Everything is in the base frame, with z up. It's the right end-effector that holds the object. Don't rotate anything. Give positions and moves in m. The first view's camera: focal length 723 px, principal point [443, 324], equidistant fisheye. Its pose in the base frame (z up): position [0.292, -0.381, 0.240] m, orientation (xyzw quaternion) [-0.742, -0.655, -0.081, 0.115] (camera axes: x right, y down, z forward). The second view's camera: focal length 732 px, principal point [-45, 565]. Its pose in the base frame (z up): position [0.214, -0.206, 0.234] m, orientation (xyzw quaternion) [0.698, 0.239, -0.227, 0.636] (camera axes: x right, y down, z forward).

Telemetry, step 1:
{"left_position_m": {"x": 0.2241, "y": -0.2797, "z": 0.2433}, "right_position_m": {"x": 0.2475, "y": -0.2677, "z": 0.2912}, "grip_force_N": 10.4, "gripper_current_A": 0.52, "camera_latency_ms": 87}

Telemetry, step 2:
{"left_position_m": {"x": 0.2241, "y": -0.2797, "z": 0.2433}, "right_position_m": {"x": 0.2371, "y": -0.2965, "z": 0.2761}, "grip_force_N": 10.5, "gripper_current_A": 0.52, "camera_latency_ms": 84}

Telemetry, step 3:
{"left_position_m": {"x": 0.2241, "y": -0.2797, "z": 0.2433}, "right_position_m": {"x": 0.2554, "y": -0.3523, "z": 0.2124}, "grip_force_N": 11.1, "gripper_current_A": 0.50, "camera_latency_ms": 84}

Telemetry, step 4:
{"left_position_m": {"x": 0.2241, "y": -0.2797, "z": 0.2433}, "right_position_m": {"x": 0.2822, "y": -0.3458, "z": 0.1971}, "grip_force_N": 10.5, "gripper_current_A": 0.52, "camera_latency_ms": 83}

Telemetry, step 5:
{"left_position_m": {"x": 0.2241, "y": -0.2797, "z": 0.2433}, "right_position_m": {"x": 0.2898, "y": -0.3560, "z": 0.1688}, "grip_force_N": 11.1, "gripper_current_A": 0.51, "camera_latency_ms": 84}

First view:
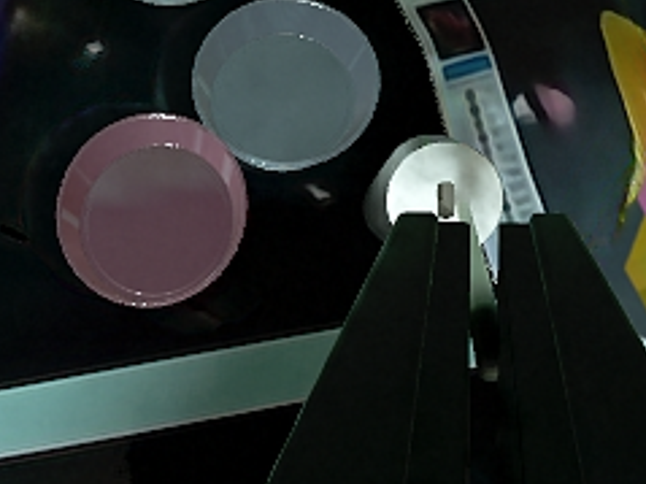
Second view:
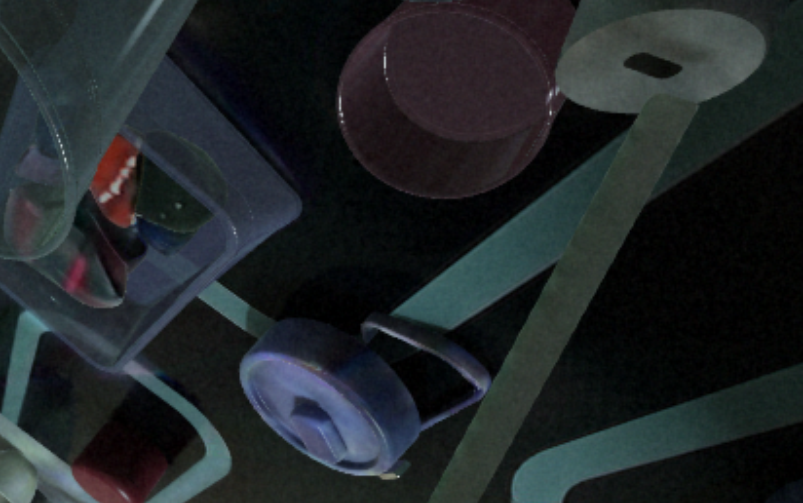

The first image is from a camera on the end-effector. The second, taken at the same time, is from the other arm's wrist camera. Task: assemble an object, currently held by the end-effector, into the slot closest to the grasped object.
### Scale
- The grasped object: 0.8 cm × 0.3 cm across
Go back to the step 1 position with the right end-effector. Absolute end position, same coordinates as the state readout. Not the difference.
{"x": 0.2475, "y": -0.2677, "z": 0.2912}
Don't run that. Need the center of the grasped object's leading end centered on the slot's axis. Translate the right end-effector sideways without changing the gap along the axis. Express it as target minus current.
{"x": -0.0034, "y": -0.0038, "z": 0.0005}
